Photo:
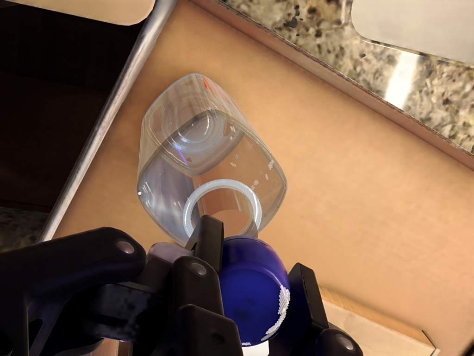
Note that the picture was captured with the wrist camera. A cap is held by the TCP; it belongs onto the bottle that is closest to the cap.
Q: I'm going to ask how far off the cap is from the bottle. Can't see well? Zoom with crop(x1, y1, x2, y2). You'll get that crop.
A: crop(140, 166, 330, 356)
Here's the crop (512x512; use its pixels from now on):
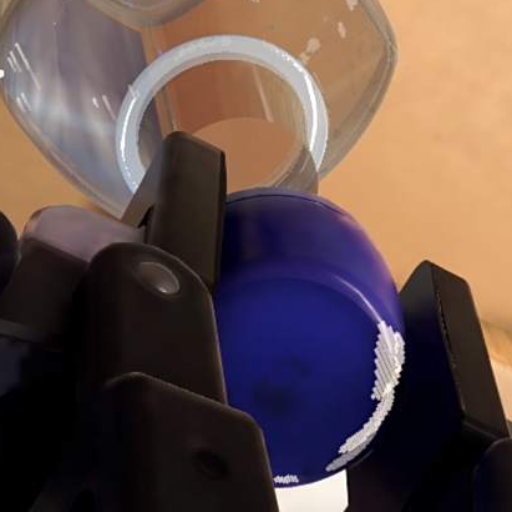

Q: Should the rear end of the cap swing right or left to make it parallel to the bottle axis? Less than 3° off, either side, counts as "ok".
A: right

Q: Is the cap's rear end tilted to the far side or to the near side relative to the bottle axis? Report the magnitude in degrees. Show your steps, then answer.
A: If it were straight, the cap would be seen about 33° from end-on
It's seen about 25° from end-on
Its rear end leans 33 - 25 = 8° to the near side, so its leading end points to the far side
Answer: near side, 8°

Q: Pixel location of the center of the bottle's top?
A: (239, 192)

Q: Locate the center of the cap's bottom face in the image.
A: (269, 295)

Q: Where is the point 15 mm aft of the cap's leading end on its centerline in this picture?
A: (276, 352)

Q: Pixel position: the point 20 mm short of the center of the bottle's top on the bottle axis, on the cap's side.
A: (261, 264)

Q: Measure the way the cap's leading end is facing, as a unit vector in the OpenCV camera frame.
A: [-0.04, -0.24, 0.97]

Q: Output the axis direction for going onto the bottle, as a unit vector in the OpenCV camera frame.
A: [-0.16, -0.35, 0.92]

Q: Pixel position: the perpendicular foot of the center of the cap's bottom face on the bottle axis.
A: (269, 291)

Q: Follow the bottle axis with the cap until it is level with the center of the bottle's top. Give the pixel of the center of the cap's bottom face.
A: (239, 195)
